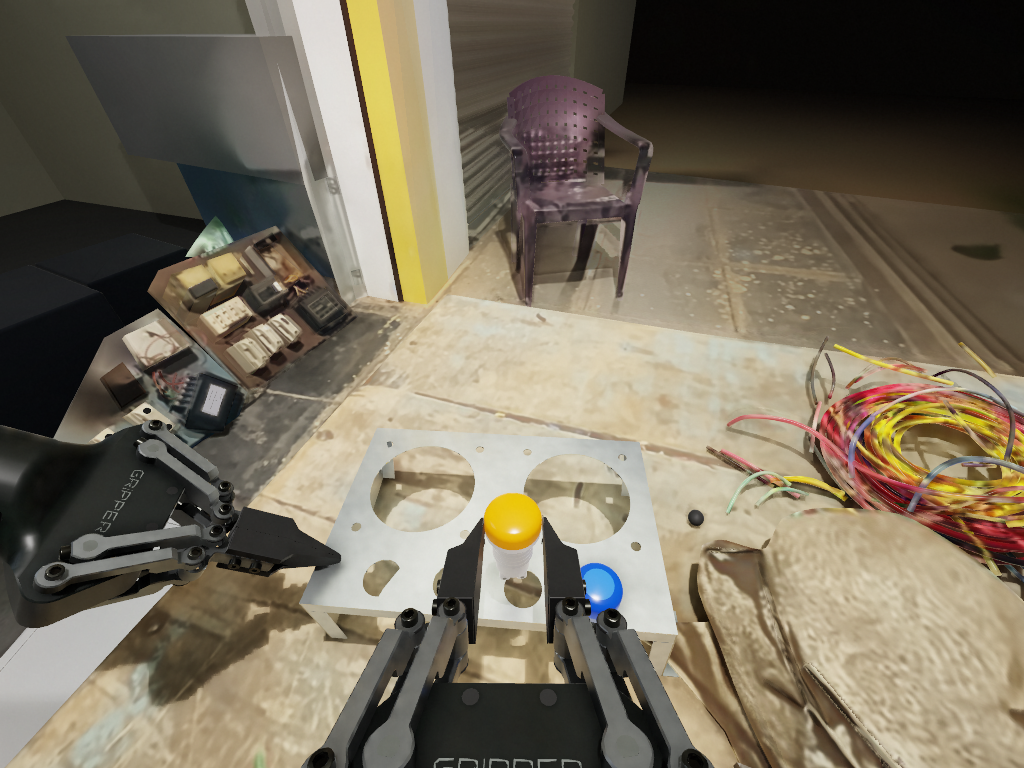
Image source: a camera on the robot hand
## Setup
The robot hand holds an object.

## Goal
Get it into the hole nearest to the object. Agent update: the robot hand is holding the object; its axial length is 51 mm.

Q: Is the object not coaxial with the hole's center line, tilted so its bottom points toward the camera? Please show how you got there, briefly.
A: If it were straight, the object would be seen about 26° from end-on
It's seen about 30° from end-on
Its top leans 30 - 26 = 4° away from the camera, so its bottom points toward the camera
=> Yes
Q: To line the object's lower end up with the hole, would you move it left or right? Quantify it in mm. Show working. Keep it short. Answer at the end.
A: Bottom at (512, 570), hole at (522, 588)
Gap along the axis ≈ 21.1 mm
Pushed straight in, it lands at (512, 588)
Its miss has a component of 10.2 px left
Scale that way ≈ 1.77 px/mm
Offset = 10.2 / 1.77 = 5.8 mm
=> Right, 5.8 mm
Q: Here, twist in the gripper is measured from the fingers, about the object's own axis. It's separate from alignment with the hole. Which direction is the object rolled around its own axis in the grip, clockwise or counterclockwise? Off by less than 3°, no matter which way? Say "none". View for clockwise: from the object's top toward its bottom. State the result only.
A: Counterclockwise
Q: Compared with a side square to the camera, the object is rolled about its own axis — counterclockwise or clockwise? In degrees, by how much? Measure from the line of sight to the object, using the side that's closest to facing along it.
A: Counterclockwise, 5°
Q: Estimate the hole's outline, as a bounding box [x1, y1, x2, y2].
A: [504, 569, 541, 608]
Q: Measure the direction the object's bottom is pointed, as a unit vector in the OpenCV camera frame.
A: [0.00, 0.80, 0.60]
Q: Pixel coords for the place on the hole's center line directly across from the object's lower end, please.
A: (523, 570)
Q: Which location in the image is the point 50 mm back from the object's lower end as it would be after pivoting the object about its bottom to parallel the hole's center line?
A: (511, 518)
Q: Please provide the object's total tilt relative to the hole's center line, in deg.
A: 4°
